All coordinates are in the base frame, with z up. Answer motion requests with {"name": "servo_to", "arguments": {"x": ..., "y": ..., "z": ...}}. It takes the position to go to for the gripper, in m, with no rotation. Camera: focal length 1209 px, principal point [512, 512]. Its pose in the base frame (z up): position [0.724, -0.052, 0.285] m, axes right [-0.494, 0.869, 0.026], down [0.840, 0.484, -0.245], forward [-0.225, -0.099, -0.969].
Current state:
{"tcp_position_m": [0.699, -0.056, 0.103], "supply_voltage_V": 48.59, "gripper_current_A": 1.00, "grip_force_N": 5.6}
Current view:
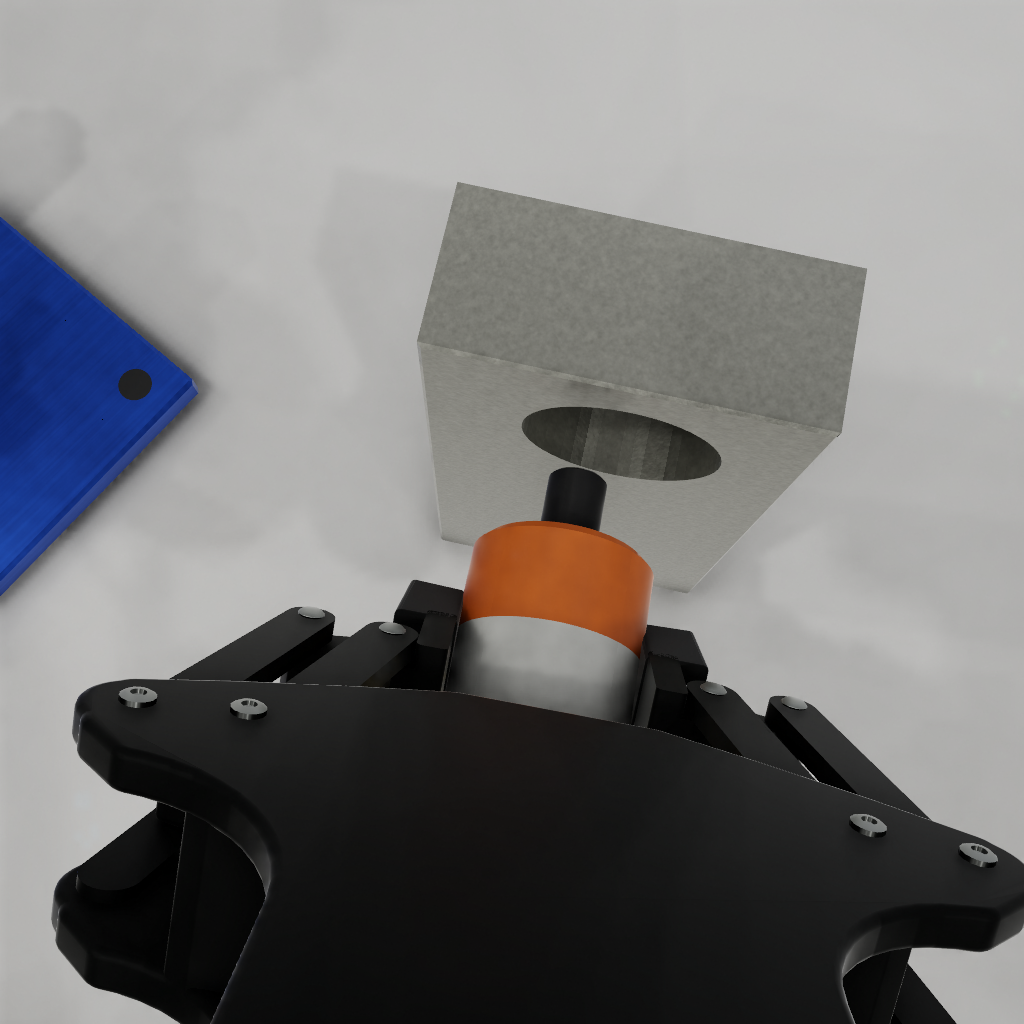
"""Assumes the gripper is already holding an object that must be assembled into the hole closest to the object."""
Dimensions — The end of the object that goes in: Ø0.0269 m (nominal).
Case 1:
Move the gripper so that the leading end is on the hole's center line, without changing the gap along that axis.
{"name": "servo_to", "arguments": {"x": 0.697, "y": -0.051, "z": 0.095}}

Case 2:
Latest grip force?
5.6 N

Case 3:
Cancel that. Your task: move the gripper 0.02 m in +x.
{"name": "servo_to", "arguments": {"x": 0.719, "y": -0.056, "z": 0.103}}
